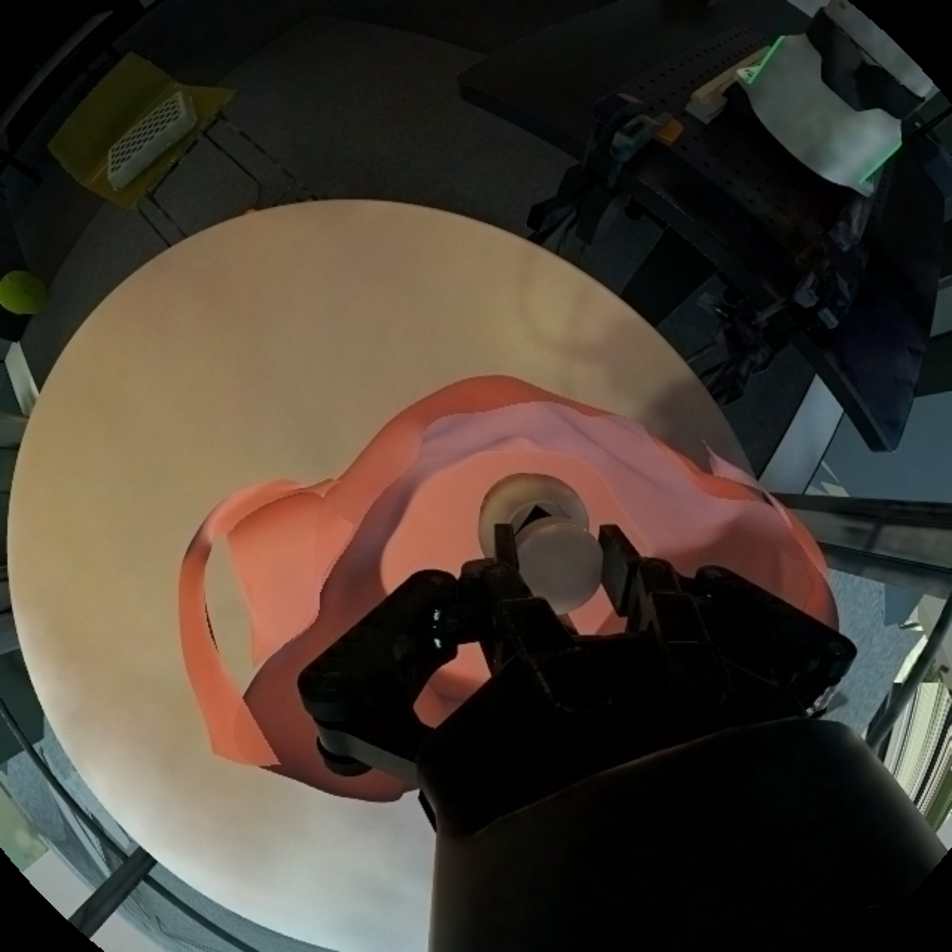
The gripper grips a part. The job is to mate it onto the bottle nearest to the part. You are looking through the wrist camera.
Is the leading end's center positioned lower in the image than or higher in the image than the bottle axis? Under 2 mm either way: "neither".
lower
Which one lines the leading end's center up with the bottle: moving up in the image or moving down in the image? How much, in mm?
9 mm up
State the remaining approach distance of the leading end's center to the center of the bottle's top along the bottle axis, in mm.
Unclear from nearly end-on: about 0 to 9 mm. A side view would settle it.
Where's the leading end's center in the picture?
[551, 561]
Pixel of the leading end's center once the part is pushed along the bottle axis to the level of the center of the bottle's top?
[549, 558]
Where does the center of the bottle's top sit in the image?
[541, 538]
